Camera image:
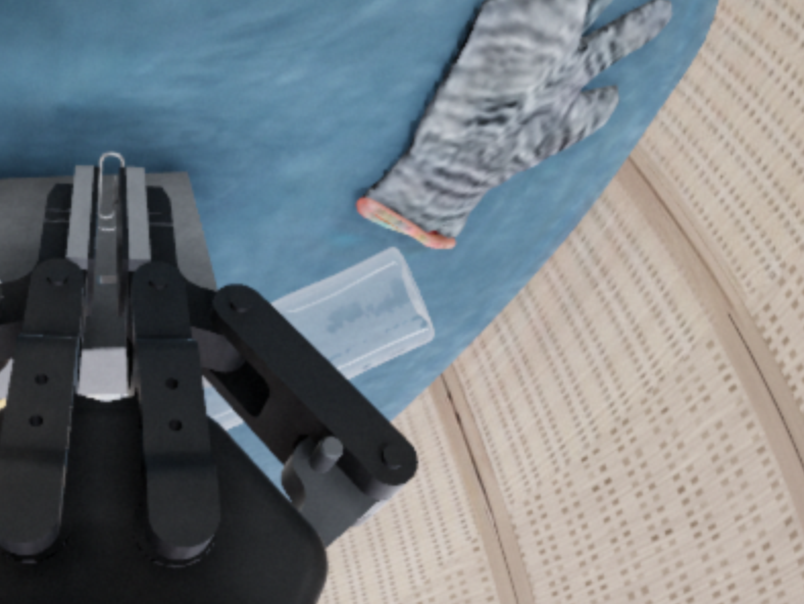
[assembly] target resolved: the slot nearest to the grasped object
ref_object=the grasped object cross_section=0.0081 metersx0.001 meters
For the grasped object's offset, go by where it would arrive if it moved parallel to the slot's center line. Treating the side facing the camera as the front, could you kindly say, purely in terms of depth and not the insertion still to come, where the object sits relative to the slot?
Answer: In front of it

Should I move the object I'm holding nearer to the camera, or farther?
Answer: I should move it farther.

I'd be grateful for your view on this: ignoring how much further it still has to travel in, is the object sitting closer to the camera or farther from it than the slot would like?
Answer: closer

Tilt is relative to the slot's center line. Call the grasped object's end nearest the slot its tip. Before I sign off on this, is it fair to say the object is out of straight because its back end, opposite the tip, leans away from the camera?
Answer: Yes

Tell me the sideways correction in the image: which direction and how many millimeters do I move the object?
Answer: Right, 4 mm

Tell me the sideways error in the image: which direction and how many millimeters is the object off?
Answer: Left, 4 mm
